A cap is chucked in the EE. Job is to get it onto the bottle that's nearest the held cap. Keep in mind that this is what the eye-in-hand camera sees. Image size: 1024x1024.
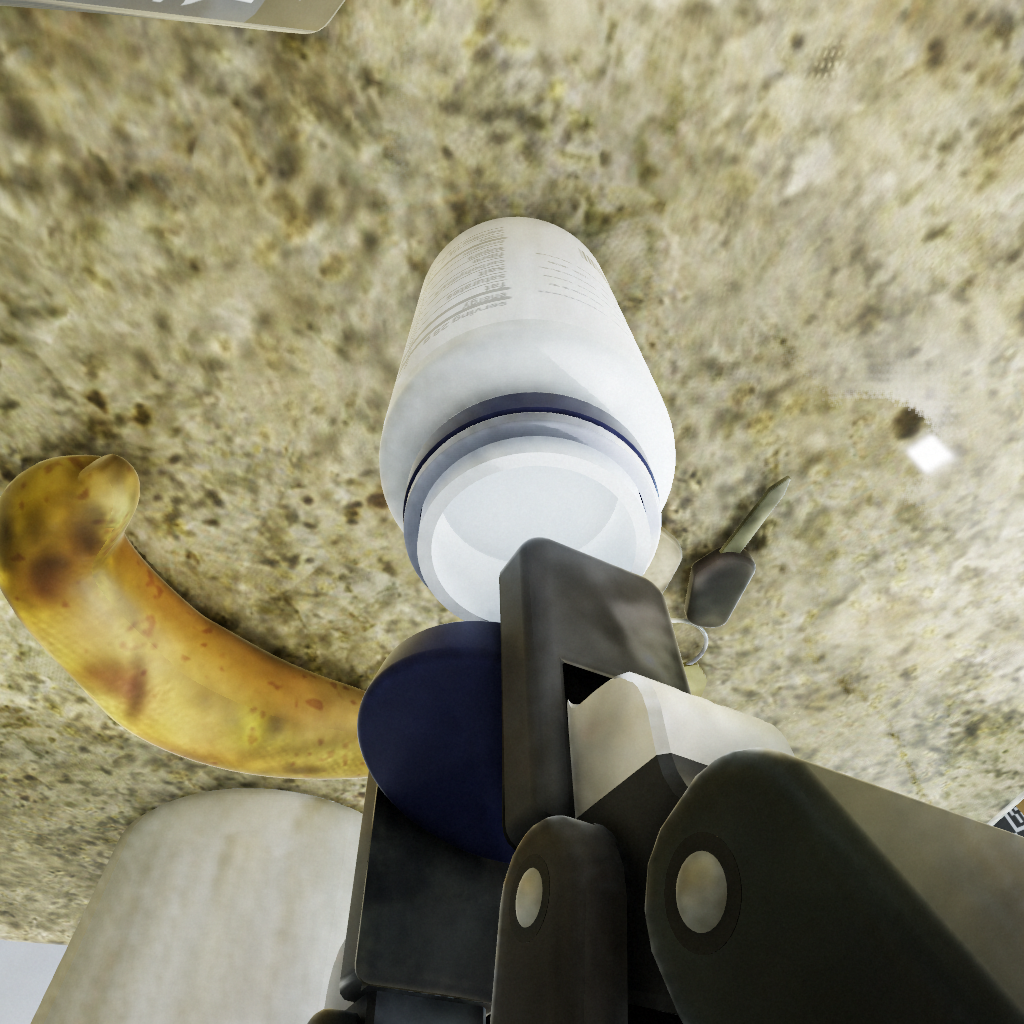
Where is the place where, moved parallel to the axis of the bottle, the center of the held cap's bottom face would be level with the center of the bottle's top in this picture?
(503, 646)
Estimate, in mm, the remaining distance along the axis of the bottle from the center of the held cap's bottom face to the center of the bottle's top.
16.4 mm
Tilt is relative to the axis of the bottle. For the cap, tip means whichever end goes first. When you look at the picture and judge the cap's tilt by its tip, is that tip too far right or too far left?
The tip is too far right.
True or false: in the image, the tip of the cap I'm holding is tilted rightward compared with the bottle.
True
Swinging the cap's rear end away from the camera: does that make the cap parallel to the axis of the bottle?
Yes
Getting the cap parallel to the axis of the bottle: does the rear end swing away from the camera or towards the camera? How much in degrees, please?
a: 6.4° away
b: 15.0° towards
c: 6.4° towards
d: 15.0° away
a
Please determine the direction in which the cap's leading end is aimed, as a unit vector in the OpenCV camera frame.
[0.25, -0.47, 0.85]
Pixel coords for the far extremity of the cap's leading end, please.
(507, 825)
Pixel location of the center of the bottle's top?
(534, 553)
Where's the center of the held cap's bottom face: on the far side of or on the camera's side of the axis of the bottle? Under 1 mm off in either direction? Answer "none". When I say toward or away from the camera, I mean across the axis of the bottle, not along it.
Far side
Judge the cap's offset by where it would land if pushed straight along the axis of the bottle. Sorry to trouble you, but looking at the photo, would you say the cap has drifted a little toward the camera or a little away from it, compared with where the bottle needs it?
away
